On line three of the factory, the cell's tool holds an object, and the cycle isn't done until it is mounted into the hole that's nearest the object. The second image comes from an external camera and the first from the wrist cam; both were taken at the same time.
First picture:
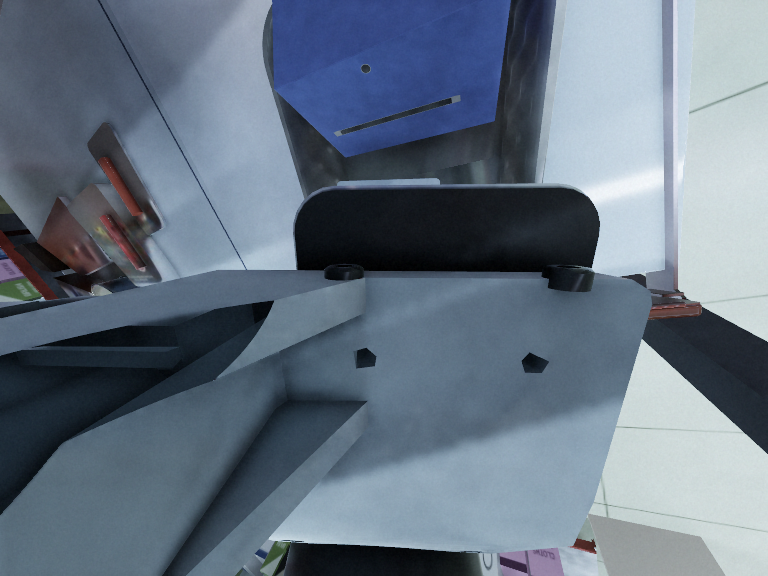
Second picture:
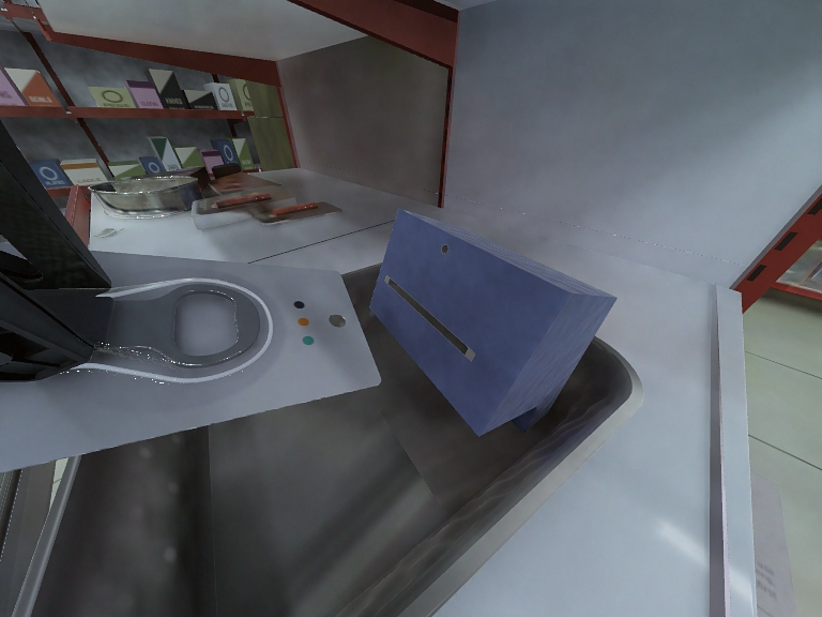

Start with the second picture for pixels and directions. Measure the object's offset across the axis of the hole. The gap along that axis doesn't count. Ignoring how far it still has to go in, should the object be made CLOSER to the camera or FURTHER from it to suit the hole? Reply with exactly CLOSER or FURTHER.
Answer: CLOSER
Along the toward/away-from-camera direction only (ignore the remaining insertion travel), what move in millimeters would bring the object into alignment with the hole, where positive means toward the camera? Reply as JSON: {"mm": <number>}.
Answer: {"mm": 9.9}
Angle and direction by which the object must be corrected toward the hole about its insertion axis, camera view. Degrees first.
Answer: 19.2° counterclockwise
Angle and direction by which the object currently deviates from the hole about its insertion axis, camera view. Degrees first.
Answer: 19.2° clockwise
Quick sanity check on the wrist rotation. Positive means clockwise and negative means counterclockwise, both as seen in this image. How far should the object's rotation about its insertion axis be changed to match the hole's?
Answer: -19.2°
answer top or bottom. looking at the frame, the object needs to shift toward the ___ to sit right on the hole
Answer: top
